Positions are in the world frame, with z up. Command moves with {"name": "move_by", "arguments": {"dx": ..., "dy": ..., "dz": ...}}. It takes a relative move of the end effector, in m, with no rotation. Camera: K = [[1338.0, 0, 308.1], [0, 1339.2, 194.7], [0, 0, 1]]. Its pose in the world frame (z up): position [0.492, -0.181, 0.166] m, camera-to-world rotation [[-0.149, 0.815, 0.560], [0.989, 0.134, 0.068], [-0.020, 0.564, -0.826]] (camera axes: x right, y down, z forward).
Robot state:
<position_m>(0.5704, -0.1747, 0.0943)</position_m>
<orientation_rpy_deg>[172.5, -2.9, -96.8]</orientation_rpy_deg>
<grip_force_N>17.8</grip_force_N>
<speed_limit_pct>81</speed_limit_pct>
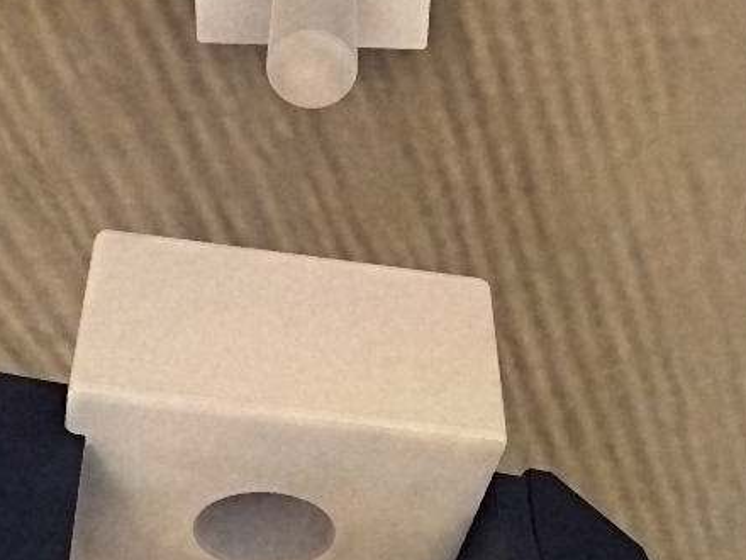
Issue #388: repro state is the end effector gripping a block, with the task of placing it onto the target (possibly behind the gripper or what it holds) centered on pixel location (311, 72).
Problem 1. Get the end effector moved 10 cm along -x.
{"name": "move_by", "arguments": {"dx": -0.1000, "dy": 0.0000, "dz": 0.0000}}
